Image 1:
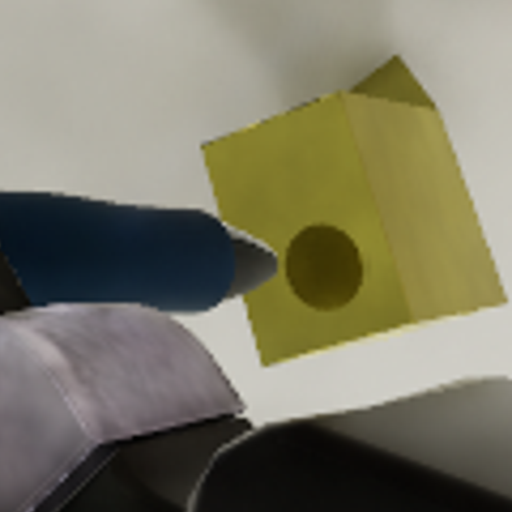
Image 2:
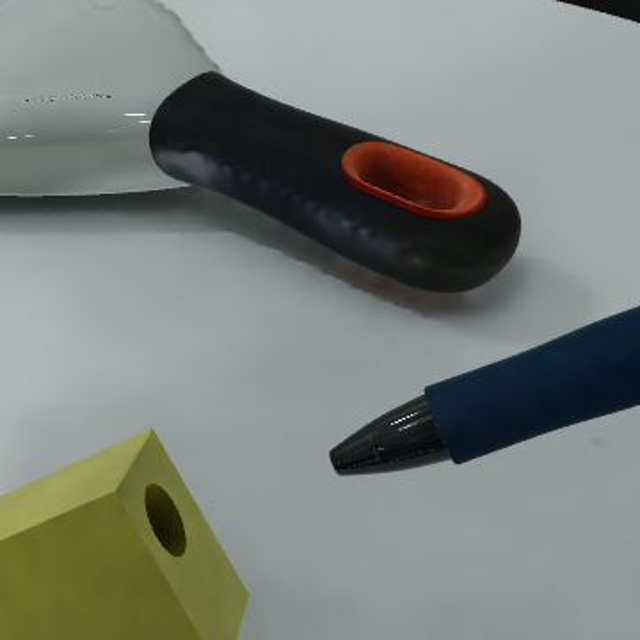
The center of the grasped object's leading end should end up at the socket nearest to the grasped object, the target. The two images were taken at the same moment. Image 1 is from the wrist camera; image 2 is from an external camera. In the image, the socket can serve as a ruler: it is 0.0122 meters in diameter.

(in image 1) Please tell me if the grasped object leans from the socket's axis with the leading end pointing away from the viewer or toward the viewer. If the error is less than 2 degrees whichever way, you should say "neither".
Toward
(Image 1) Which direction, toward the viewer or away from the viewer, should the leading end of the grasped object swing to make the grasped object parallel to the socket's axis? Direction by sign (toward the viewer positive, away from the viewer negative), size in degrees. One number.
-4
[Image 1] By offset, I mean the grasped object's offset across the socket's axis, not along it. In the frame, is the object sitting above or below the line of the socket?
Above
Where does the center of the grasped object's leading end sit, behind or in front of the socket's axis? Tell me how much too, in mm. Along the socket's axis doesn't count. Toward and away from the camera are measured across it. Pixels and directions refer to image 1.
In front, 6 mm
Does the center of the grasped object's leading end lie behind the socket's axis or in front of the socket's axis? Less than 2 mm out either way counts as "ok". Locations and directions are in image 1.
In front
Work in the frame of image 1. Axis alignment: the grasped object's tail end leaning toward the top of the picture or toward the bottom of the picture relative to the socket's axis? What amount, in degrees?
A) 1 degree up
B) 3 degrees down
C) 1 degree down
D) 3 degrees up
D
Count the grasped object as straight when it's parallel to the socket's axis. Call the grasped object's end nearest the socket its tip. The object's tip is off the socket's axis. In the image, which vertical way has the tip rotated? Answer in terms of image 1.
Down
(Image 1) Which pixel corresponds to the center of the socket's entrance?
(323, 267)
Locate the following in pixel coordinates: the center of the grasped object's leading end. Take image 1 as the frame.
(265, 263)
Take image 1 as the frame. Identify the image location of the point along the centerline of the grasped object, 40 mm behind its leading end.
(53, 254)
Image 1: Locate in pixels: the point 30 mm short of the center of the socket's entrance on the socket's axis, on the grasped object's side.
(224, 275)
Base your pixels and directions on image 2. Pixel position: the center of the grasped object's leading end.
(333, 463)
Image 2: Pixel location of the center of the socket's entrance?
(165, 519)
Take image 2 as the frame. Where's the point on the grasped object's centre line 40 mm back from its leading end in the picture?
(622, 362)
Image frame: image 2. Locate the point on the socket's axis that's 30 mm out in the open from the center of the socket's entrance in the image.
(339, 448)
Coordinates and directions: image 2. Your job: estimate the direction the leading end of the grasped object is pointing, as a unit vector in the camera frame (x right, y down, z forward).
[-0.87, 0.37, 0.33]
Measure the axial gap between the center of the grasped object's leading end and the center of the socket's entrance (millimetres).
30 mm
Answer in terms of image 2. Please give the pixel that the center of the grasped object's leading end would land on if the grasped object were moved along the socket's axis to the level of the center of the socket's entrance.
(156, 536)
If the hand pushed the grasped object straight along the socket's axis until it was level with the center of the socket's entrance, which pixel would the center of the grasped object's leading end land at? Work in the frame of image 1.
(359, 256)
